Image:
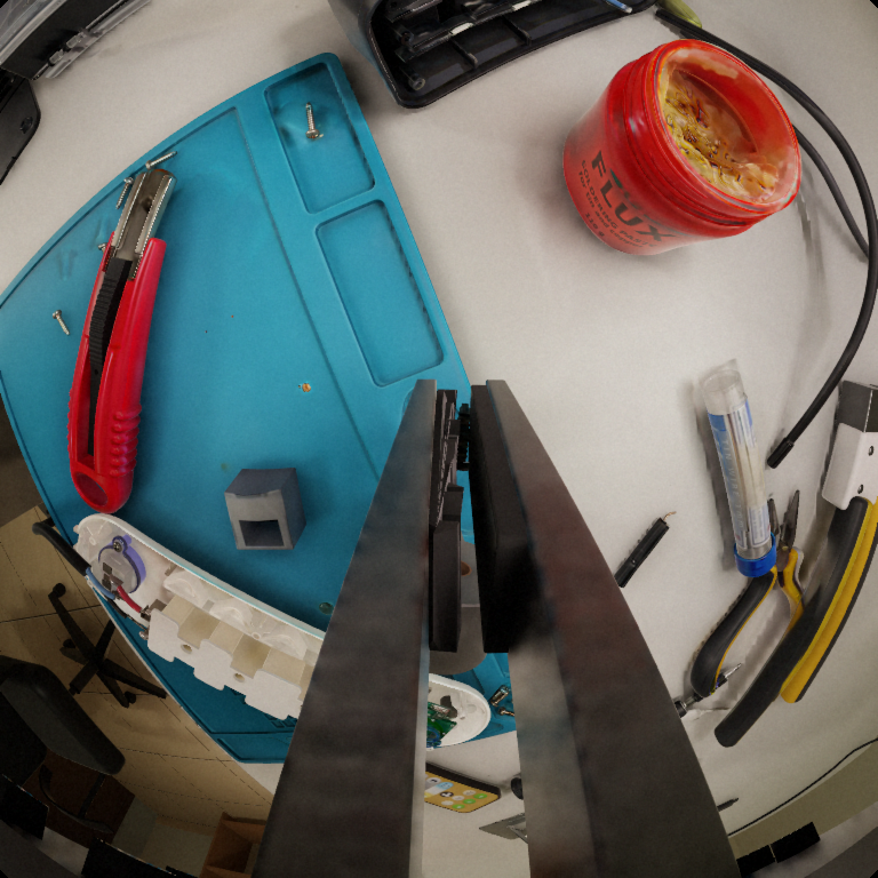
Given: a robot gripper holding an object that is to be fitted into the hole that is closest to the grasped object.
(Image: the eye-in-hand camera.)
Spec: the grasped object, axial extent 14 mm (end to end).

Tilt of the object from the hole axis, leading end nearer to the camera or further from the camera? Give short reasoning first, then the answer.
Leading end at [459, 470]
10 mm back along its center line: [464, 421]
If it were straight, that would be at [470, 423]
The difference has a component of 2.6 px further from the camera
At about 1.11 px/mm, that's 2.6 / 1.11 = 2.3 mm
Its tail end leans asin(2.3 / 10) = 13° that way, so its leading end points nearer to the camera
Final answer: nearer

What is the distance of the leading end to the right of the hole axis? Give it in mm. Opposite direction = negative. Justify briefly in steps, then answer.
Leading end at [459, 470], hole at [454, 567]
Gap along the axis ≈ 20.6 mm
Pushed straight in, it lands at [438, 555]
Its miss has a component of 18.2 px to the left
Scale that way ≈ 4.58 px/mm
Offset = 18.2 / 4.58 = 4.0 mm
Final answer: -4.0

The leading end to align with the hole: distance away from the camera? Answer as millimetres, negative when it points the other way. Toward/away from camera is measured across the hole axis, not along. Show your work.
Leading end at [459, 470], hole at [454, 567]
Gap along the axis ≈ 20.6 mm
Pushed straight in, it lands at [438, 555]
Its miss has a component of 7.5 px further from the camera
Scale that way ≈ 2.37 px/mm
Offset = 7.5 / 2.37 = 3.2 mm
Final answer: -3.2

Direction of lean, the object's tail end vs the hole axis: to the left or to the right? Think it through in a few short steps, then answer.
Leading end at [459, 470]
10 mm back along its center line: [464, 421]
If it were straight, that would be at [470, 423]
The difference has a component of 6.0 px to the left
At about 5.0 px/mm, that's 6.0 / 5.0 = 1.2 mm
Its tail end leans asin(1.2 / 10) = 7° that way, so its leading end points to the right
Final answer: left

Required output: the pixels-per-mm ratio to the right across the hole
4.7

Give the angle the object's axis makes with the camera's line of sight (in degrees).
84

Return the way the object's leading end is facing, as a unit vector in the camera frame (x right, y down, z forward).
[-0.11, 0.99, 0.03]
